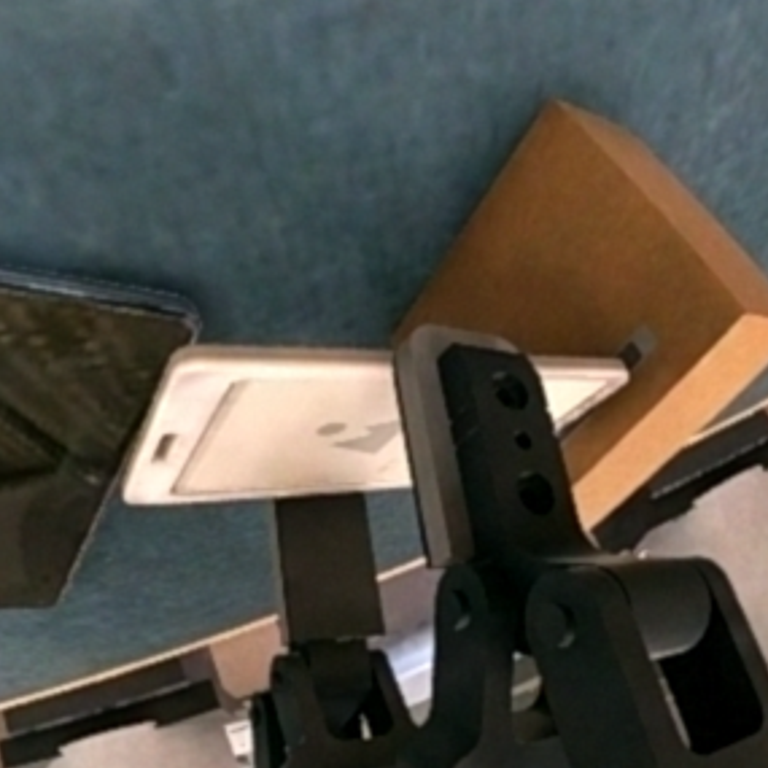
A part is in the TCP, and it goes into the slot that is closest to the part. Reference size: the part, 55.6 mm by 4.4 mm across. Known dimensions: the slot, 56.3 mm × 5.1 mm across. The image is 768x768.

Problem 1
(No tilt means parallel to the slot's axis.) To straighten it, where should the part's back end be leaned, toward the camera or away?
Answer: It should be leaned toward the camera.

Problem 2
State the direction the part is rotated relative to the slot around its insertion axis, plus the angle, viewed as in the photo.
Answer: clockwise, 12°
